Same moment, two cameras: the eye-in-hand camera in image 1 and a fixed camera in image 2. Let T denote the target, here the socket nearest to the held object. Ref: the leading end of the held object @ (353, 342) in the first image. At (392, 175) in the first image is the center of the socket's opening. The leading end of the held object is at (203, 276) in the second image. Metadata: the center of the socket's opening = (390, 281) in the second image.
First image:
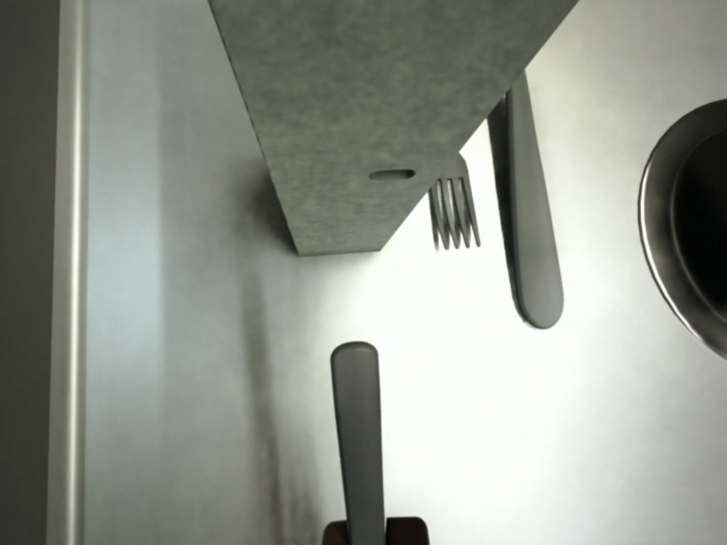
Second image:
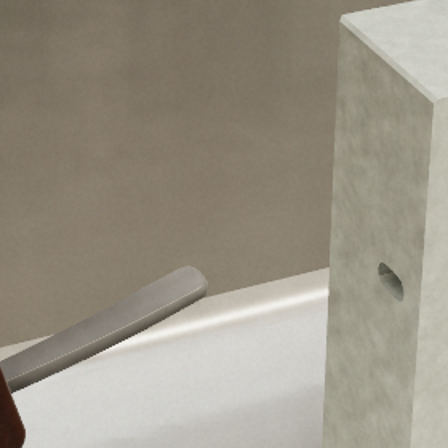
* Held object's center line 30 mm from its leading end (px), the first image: (365, 521)
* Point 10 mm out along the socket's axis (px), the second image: (330, 296)
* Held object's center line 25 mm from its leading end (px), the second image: (51, 358)
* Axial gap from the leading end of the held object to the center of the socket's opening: 26.1 mm
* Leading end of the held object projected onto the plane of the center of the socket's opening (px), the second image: (362, 237)
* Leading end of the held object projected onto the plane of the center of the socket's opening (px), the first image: (338, 171)
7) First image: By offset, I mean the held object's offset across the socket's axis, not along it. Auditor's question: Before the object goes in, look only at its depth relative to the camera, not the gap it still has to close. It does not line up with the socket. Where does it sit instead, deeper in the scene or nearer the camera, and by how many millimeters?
Nearer the camera, 3.9 mm
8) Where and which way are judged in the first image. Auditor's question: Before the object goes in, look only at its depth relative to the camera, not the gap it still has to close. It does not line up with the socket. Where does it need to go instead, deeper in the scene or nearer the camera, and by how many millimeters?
Deeper in the scene, 3.9 mm
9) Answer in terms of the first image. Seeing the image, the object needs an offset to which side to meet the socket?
The right
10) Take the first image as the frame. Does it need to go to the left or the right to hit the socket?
right
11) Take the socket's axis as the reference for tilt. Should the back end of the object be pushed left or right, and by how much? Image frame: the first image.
Right, 3°
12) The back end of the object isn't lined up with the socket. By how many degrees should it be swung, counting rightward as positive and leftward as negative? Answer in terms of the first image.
+3°
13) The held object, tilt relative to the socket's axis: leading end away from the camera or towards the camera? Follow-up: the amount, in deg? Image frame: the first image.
Towards, 17°
